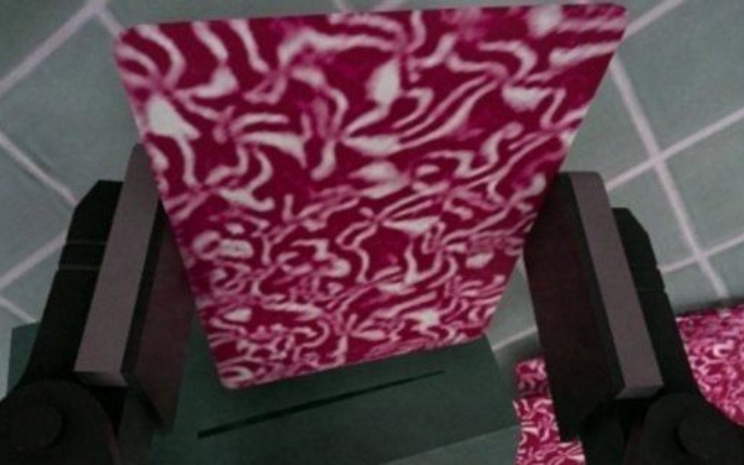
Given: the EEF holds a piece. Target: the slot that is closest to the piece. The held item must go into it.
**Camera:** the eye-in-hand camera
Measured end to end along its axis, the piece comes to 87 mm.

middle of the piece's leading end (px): (359, 362)
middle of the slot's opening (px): (323, 401)
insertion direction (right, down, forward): [0.05, 0.57, 0.82]
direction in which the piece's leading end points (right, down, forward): [-0.12, 0.51, 0.85]
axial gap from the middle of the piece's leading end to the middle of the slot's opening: 12.0 mm
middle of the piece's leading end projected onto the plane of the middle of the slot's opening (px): (365, 388)
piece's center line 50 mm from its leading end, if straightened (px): (319, 205)
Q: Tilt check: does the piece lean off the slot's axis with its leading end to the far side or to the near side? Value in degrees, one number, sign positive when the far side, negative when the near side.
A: 7
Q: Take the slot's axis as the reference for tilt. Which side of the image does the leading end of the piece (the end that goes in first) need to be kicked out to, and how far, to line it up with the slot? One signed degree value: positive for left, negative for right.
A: -8°
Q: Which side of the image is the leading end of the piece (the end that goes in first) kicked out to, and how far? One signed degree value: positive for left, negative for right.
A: 8°
